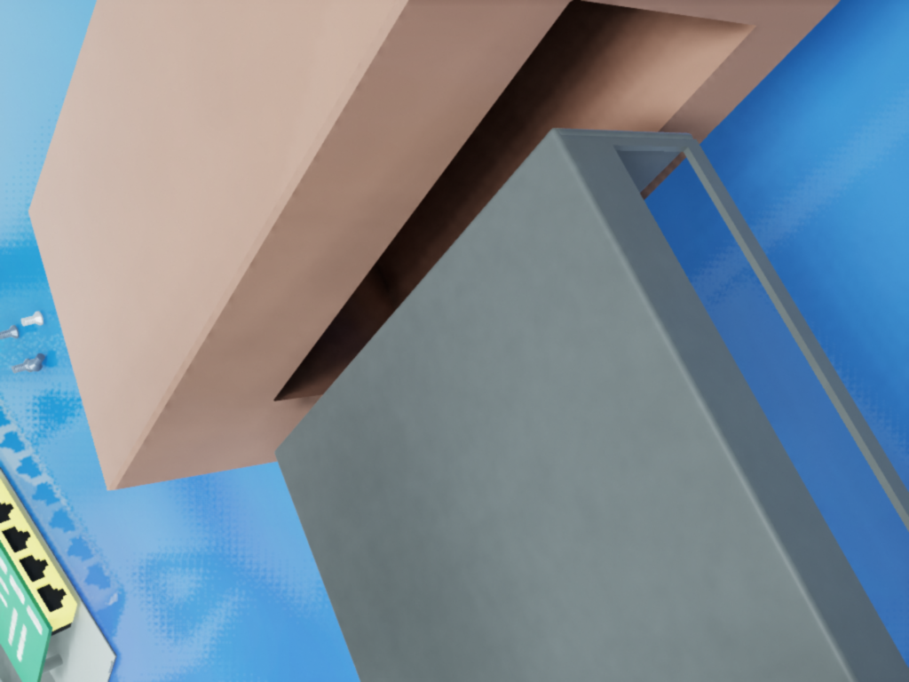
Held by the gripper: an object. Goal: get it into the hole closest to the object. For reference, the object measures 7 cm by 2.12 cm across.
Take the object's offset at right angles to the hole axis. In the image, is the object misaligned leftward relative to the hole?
Yes
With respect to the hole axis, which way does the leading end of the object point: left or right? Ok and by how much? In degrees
left, 0.8°
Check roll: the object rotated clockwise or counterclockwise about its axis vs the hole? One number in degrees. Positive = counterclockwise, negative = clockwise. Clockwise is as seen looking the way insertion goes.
-1.4
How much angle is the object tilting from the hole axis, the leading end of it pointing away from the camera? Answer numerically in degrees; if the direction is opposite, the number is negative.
-1.3
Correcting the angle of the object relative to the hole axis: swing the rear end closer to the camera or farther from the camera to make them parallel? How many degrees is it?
closer, 1.3°
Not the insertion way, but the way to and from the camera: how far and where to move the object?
4 mm closer to the camera
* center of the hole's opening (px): [480, 240]
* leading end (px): [454, 312]
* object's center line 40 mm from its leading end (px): [594, 614]
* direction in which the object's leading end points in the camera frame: [-0.39, -0.85, 0.35]
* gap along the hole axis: 6 mm
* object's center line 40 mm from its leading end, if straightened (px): [589, 615]
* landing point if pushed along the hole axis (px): [437, 275]
